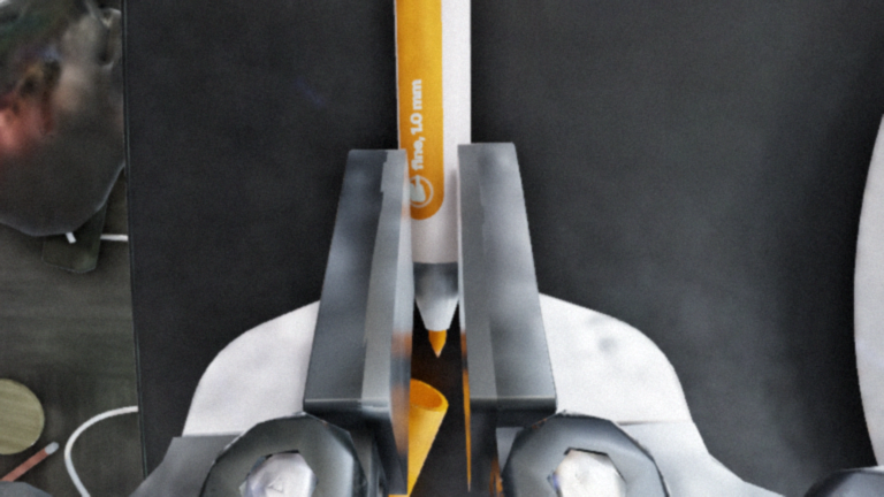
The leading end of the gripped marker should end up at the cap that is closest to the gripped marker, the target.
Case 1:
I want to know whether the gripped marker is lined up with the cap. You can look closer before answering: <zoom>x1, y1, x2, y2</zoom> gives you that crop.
<zoom>280, 100, 650, 470</zoom>
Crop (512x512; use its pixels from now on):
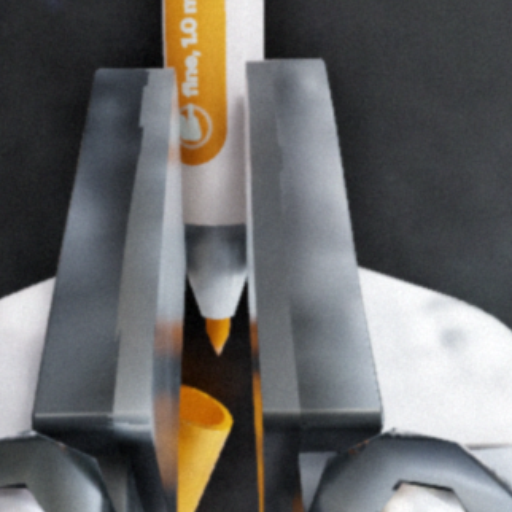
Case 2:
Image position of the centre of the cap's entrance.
(192, 405)
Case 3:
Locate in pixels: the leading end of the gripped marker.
(218, 356)
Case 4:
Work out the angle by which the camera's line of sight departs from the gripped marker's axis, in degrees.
69
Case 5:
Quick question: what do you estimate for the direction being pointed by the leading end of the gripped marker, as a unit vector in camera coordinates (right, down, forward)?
[0.02, 0.99, 0.17]
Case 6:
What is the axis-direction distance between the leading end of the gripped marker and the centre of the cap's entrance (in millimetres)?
7.8
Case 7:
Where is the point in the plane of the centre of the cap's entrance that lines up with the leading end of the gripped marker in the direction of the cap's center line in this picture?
(192, 417)
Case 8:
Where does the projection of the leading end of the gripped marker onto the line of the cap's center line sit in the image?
(217, 346)
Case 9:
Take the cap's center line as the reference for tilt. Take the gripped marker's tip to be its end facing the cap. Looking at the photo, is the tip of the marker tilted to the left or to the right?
To the right.
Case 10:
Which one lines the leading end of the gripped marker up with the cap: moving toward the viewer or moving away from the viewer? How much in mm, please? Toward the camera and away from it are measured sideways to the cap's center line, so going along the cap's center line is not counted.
3.2 mm away
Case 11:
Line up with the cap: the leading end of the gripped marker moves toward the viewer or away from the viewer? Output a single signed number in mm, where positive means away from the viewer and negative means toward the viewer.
3.2
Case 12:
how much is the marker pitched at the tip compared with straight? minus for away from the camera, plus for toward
-4°
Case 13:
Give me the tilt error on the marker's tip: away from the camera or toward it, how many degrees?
Away from the camera, 4°
